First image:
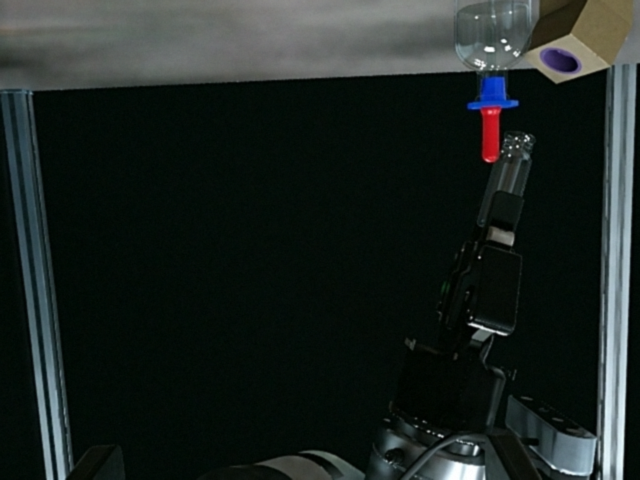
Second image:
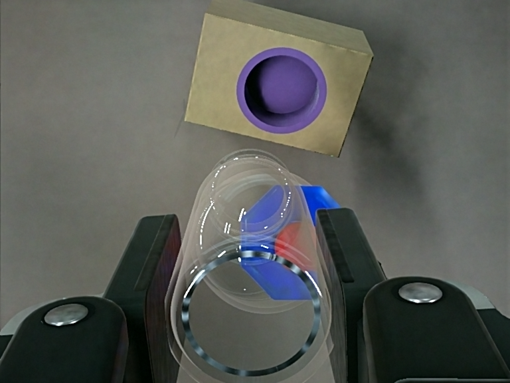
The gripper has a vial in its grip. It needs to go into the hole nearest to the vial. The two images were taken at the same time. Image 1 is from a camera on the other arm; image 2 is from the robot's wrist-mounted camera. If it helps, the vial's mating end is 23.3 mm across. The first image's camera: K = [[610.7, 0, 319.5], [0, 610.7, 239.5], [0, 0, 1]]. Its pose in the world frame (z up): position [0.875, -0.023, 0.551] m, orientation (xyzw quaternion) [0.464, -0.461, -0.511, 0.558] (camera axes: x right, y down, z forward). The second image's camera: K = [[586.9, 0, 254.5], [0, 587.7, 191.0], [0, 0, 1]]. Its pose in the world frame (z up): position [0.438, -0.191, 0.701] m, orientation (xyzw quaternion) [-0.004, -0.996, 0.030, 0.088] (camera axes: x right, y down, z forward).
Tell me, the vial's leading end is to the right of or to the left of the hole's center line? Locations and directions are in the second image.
left

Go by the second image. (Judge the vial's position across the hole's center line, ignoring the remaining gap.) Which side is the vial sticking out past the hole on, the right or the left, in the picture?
left

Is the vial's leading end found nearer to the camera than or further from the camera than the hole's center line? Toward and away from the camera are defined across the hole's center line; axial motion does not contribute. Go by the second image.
further

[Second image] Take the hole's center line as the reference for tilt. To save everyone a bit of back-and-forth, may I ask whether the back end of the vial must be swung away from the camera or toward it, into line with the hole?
Away
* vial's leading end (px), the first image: (520, 135)
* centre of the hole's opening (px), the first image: (560, 61)
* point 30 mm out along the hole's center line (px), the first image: (543, 93)
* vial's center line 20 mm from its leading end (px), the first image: (513, 160)
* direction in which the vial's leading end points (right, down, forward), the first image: [0.28, -0.96, 0.04]
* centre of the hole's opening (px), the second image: (281, 92)
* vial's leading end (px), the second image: (250, 190)
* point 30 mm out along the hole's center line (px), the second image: (280, 123)
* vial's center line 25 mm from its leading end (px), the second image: (250, 220)
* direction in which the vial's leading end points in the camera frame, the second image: [-0.01, -0.27, 0.96]
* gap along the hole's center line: 72.6 mm
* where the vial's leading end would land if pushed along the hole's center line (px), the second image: (260, 97)
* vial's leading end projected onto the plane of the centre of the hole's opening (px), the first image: (562, 56)
